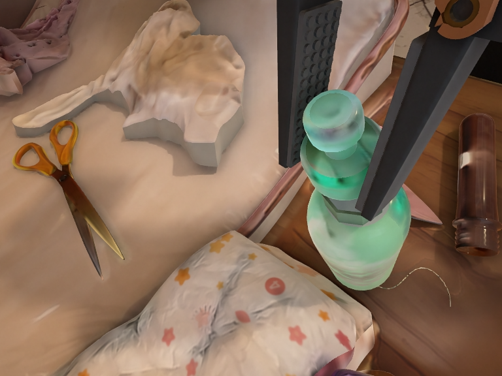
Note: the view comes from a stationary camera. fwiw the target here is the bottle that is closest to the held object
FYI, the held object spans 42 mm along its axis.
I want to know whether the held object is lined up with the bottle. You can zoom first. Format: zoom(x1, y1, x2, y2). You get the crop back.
zoom(300, 80, 500, 280)
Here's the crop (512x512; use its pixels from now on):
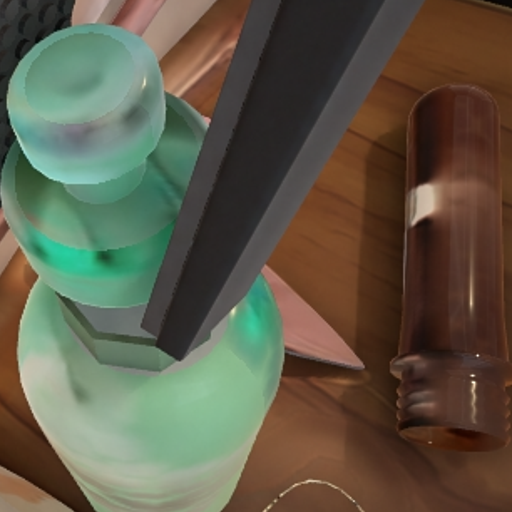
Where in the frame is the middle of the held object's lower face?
(116, 217)
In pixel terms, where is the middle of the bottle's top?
(135, 273)
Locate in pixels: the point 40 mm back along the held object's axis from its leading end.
(80, 87)
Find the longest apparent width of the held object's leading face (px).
202 px
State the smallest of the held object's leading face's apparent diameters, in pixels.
172 px
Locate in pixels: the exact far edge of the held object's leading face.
(106, 135)
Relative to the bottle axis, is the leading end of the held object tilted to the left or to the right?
right
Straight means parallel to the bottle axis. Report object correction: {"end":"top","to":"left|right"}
{"end":"top","to":"right"}
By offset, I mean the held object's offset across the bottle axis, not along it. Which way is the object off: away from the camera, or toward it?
away
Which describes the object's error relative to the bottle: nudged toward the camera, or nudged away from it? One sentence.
It's nudged away from the camera.
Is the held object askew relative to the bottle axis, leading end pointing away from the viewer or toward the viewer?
away
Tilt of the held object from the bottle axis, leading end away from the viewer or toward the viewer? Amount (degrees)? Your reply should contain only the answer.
away, 2.6 degrees
